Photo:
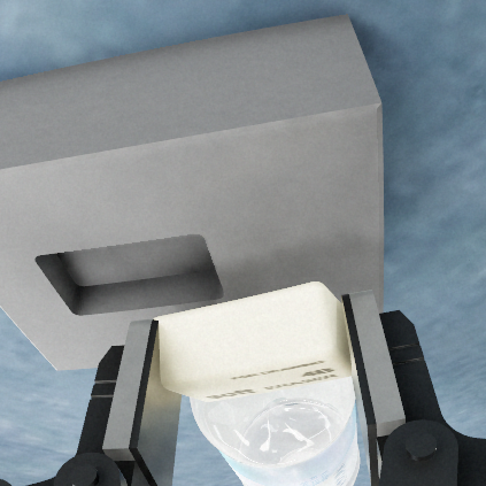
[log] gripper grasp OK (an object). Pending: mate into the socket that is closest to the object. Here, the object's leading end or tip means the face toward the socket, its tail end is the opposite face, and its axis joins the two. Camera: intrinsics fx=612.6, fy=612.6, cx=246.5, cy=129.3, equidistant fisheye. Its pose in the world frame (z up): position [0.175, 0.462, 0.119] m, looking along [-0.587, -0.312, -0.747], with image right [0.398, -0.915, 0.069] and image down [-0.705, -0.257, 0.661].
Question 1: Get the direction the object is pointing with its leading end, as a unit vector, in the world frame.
[0.19, 0.10, -0.98]
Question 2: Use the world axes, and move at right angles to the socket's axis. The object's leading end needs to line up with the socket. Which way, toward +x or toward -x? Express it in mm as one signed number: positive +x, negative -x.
-15
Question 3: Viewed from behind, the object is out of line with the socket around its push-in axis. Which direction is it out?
Counterclockwise
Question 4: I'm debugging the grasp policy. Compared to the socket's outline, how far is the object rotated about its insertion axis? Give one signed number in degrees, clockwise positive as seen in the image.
-14°
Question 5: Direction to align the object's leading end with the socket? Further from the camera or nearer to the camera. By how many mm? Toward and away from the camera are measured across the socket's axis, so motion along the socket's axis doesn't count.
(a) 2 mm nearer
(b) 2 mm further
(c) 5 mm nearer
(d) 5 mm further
d
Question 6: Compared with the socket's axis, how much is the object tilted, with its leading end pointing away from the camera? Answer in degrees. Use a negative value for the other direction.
-12
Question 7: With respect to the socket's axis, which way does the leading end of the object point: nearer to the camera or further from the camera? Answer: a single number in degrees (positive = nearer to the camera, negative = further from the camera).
12
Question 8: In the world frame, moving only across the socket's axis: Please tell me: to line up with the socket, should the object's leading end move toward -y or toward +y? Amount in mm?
+y, 25 mm
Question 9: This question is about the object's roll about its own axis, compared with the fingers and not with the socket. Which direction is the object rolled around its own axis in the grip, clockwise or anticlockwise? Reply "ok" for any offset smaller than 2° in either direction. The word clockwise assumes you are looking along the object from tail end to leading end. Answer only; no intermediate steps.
Anticlockwise
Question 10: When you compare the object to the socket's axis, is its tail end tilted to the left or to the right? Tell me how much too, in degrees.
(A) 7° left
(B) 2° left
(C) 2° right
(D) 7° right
C
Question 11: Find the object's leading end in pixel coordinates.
[253, 314]
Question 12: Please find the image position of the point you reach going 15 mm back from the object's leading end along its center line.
[259, 378]
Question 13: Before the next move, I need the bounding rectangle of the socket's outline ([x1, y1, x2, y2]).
[31, 232, 226, 316]
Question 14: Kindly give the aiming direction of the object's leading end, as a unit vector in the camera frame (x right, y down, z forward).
[-0.09, -0.81, 0.59]
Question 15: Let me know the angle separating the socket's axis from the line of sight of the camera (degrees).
56°
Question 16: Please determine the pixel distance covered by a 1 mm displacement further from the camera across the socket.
2.3
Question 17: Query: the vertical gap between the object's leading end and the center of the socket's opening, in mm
14 mm
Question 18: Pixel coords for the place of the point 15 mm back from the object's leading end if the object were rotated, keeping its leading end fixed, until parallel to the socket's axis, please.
[258, 374]
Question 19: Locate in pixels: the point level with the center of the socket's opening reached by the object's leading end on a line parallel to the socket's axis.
[248, 265]
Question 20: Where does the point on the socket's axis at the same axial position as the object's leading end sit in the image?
[129, 327]
